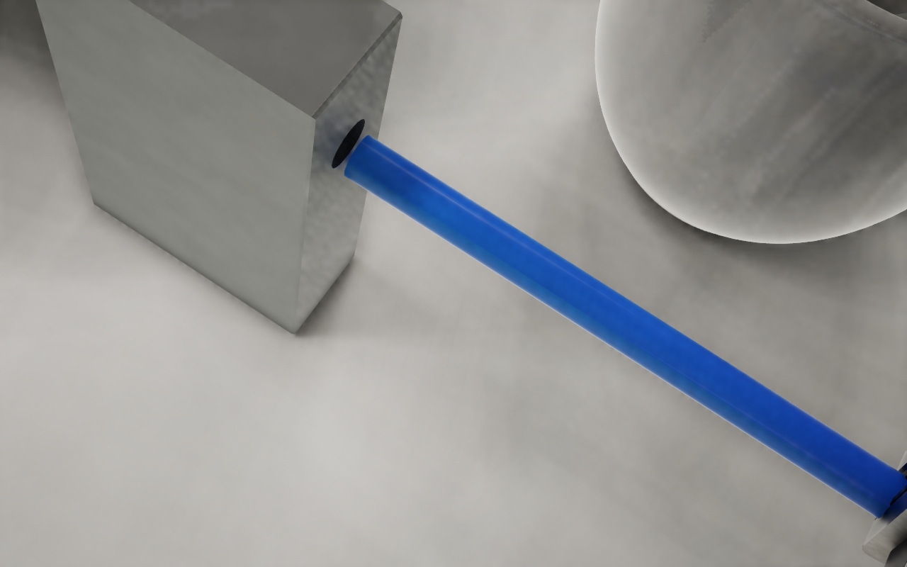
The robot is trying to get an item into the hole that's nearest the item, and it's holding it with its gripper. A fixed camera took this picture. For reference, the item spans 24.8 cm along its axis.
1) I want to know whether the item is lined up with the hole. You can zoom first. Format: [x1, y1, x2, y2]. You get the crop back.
[310, 50, 510, 250]
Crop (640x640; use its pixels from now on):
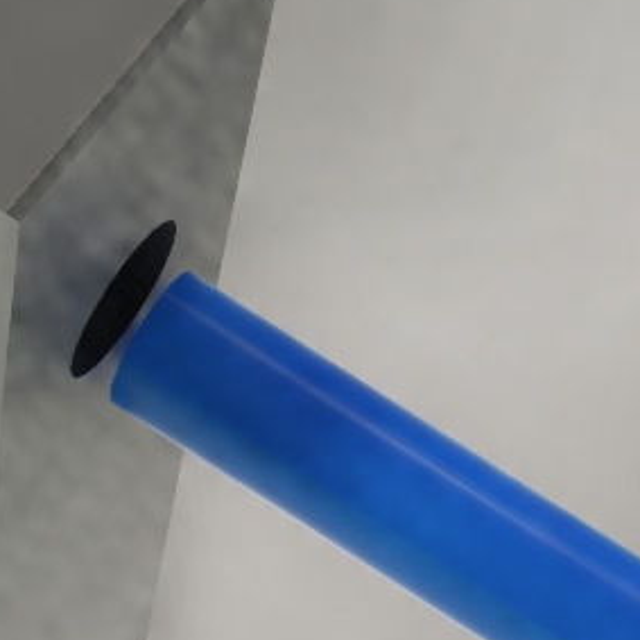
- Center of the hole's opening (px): [123, 299]
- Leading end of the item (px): [149, 335]
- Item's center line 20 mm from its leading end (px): [466, 542]
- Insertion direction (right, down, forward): [-0.84, -0.54, 0.08]
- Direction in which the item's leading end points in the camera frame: [-0.83, -0.55, 0.10]
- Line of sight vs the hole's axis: 77 deg
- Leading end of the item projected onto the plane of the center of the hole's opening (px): [129, 322]

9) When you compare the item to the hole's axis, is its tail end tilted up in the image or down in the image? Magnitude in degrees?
Down, 1 deg

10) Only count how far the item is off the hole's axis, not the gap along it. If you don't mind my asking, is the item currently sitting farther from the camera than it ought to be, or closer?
farther

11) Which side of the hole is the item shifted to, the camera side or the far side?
The far side, 3.8 mm.
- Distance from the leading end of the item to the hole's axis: 3.9 mm
